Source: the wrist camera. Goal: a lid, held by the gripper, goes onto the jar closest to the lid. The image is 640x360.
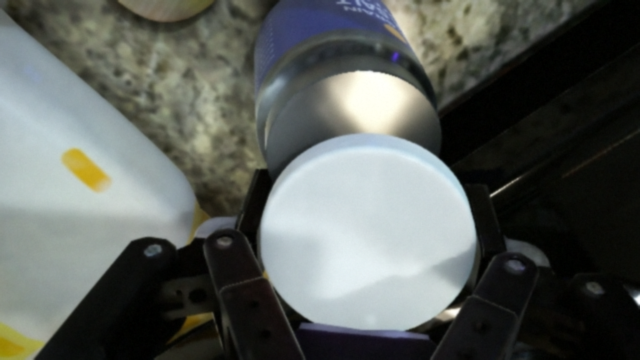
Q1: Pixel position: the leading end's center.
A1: (366, 231)

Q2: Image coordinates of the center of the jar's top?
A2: (355, 153)

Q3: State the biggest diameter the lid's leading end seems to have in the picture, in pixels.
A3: 207 px

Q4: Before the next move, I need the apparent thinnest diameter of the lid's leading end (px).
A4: 182 px

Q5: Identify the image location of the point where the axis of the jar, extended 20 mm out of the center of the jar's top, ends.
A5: (367, 191)

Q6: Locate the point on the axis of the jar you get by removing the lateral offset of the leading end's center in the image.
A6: (366, 187)

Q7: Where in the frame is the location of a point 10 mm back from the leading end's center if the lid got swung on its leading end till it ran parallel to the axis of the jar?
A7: (372, 253)

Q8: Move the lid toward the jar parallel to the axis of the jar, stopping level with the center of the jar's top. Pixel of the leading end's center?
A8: (356, 196)

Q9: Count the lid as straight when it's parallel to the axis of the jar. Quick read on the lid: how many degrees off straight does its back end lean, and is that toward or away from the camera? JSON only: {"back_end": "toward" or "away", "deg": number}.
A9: {"back_end": "toward", "deg": 15}

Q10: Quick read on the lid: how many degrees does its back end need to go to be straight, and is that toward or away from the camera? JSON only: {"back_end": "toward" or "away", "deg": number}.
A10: {"back_end": "away", "deg": 15}

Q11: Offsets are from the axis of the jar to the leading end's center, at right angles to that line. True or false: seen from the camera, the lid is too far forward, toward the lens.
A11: False

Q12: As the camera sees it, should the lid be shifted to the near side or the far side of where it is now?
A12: the near side

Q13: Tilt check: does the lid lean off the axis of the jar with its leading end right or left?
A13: Right

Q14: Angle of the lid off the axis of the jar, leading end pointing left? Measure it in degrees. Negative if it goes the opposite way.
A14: -7
